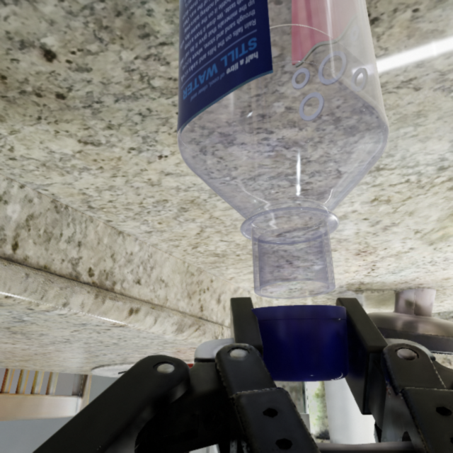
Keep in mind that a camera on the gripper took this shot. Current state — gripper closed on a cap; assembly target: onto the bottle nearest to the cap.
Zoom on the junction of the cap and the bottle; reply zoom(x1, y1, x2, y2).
zoom(200, 260, 370, 430)
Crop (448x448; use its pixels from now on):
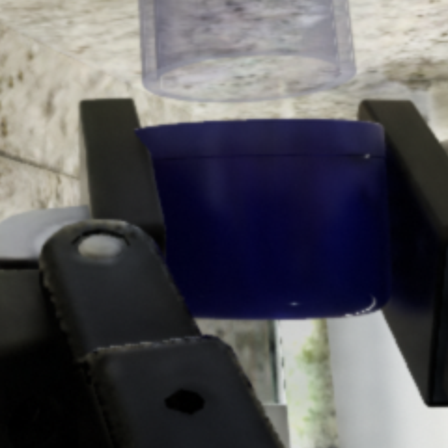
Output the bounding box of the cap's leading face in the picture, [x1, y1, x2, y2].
[130, 118, 382, 137]
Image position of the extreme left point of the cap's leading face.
[130, 131]
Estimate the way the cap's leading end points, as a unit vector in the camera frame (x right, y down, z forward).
[-0.01, -0.97, 0.24]
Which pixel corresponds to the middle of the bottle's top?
[248, 78]
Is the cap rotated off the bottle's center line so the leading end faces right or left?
Right
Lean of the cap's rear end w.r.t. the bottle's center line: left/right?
Left
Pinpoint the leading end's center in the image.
[254, 128]
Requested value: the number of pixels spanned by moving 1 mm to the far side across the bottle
2.0
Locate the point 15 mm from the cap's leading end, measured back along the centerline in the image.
[260, 252]
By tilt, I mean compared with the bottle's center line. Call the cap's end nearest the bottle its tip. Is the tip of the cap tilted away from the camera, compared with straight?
No
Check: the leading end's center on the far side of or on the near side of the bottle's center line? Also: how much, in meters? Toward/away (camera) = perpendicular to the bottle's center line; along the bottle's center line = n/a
0.0101 m to the far side
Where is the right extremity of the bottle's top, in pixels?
[358, 72]
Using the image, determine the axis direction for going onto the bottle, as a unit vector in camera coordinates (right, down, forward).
[-0.03, -0.93, 0.37]
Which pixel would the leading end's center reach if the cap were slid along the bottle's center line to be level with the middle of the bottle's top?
[252, 97]
